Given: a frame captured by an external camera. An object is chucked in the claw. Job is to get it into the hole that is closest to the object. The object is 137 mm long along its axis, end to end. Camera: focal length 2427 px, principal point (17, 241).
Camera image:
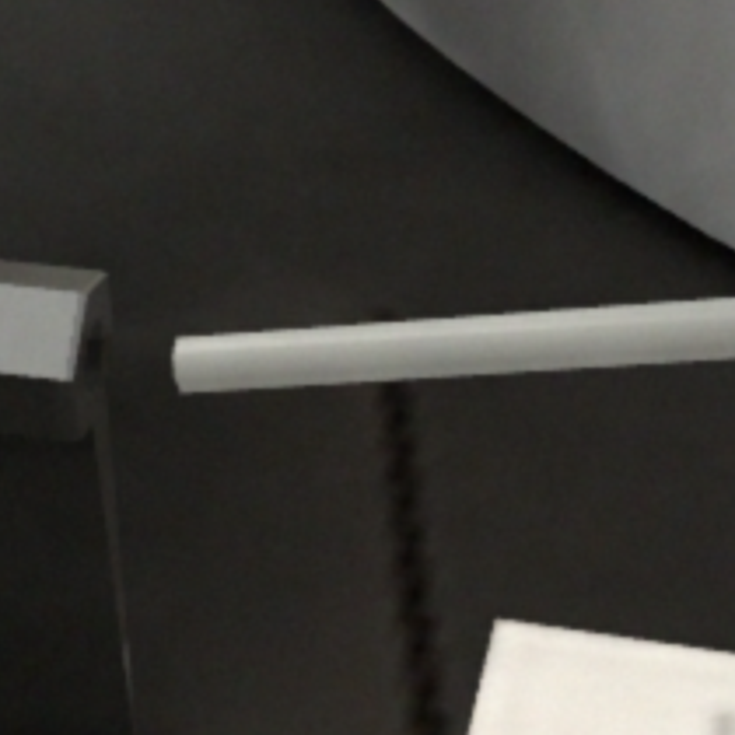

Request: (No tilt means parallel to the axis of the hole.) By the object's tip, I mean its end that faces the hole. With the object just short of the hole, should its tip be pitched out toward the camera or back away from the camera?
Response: Out toward the camera
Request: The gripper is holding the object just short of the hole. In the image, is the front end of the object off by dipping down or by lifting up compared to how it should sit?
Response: down
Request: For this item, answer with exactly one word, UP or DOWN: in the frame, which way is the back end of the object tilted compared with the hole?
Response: UP
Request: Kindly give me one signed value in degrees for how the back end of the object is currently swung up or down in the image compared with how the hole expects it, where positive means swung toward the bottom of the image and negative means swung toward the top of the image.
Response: -10°
